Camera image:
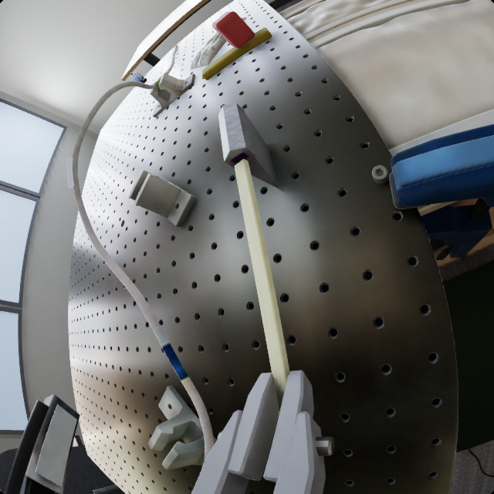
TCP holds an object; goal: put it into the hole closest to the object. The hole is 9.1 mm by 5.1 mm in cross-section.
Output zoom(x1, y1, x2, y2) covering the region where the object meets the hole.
zoom(190, 130, 290, 230)
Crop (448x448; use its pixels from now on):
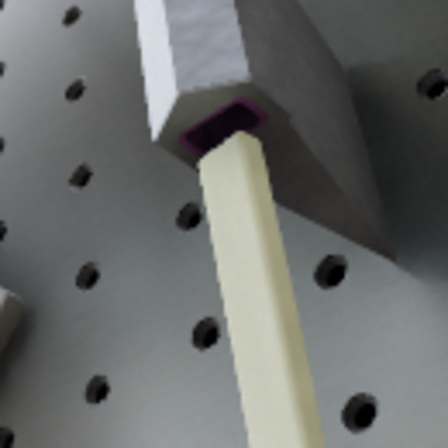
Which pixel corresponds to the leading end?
(228, 148)
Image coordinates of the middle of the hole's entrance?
(222, 128)
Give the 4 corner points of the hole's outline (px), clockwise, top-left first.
(181, 137), (239, 100), (264, 120), (207, 155)
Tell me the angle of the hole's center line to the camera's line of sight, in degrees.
48°
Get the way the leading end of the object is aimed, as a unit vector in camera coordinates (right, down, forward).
[-0.17, -0.95, 0.27]
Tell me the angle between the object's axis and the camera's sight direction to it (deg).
54°
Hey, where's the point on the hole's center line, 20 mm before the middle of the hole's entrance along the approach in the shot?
(246, 257)
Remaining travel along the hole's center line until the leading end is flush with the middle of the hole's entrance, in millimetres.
2.9 mm
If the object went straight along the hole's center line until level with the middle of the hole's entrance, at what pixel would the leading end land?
(225, 131)
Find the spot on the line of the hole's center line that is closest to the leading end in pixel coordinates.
(225, 145)
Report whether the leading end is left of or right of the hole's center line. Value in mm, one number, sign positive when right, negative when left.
0.2
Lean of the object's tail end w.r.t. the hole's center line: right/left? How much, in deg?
right, 1°
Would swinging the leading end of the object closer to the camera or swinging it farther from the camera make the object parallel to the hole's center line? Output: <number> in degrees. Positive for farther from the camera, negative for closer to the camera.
5
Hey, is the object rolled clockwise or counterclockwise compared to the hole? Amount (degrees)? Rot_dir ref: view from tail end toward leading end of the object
counterclockwise, 9°
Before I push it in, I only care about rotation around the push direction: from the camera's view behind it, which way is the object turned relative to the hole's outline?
Counterclockwise
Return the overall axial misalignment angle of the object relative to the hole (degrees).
5°
